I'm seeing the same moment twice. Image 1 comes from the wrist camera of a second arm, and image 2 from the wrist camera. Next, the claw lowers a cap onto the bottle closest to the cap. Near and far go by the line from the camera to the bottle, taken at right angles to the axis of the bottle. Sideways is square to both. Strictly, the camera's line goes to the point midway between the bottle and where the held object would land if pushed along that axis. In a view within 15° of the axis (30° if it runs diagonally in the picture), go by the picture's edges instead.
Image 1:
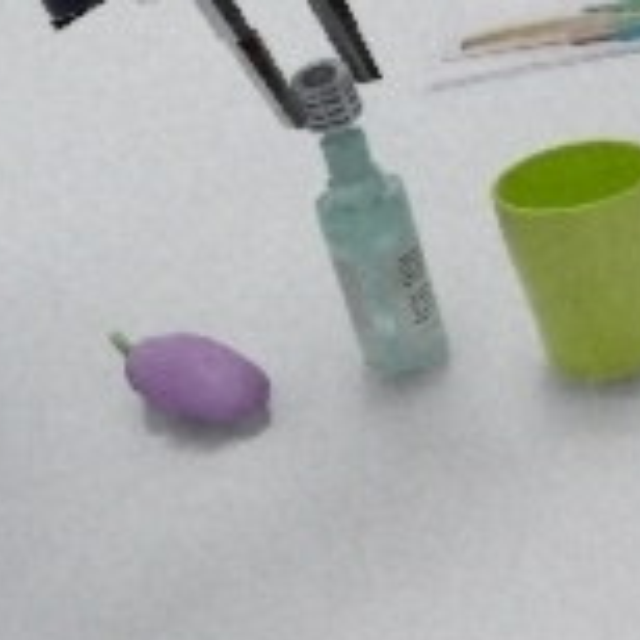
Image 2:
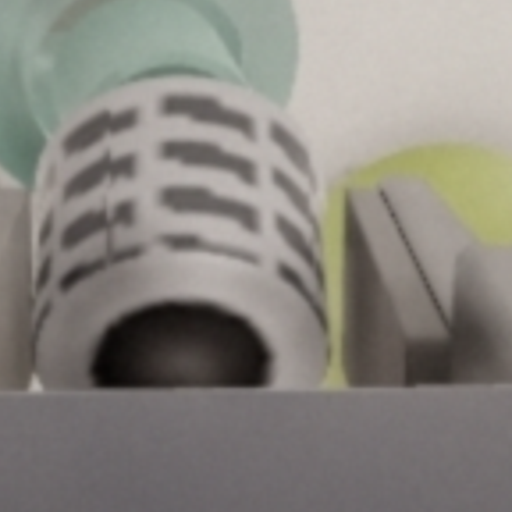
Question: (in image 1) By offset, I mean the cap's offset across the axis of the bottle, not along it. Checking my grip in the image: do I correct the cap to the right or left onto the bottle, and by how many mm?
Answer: Right, 0.7 mm
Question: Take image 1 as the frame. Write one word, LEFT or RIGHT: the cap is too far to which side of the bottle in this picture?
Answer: LEFT
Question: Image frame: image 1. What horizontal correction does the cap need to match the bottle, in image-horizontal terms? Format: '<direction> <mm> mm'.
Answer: right 0.7 mm
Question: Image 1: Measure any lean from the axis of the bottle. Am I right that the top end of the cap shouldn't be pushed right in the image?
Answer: No
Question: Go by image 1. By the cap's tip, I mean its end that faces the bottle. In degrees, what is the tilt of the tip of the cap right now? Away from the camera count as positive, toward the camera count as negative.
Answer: +19°
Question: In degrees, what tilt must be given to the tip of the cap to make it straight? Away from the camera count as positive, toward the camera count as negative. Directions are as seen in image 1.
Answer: -19°
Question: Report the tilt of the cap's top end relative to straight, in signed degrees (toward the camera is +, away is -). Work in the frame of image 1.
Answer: +19°
